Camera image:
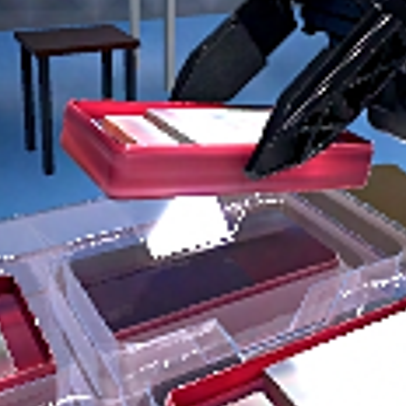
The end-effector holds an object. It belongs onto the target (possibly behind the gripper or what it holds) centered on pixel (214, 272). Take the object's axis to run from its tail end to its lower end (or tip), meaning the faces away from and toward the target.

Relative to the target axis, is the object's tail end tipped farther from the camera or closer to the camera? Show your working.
If it were straight, the object would be seen about 66° from end-on
It's seen about 72° from end-on
Its tail end leans 72 - 66 = 6° farther from the camera, so its lower end points closer to the camera
=> Farther

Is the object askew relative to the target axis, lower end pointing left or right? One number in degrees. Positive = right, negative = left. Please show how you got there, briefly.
Lower end at (218, 168)
10 mm back along its center line: (222, 144)
If it were straight, that would be at (219, 145)
The difference has a component of 3.6 px right
At about 2.5 px/mm, that's 3.6 / 2.5 = 1.4 mm
Its tail end leans asin(1.4 / 10) = 8° that way, so its lower end points left
=> -8

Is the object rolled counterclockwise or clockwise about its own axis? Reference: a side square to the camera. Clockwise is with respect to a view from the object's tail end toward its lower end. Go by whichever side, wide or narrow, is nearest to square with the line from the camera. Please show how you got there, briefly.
Across its lower end, its midline runs from (81, 172) to (327, 165)
Square to the camera, that would run from (78, 146) to (355, 190)
So it's rolled about 32° counterclockwise
=> Counterclockwise
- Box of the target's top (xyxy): [69, 223, 345, 339]
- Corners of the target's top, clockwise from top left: (69, 288), (298, 223), (345, 258), (100, 339)
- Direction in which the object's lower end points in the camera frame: [-0.17, 0.97, 0.15]
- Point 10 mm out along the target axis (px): (215, 251)
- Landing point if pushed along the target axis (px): (216, 275)
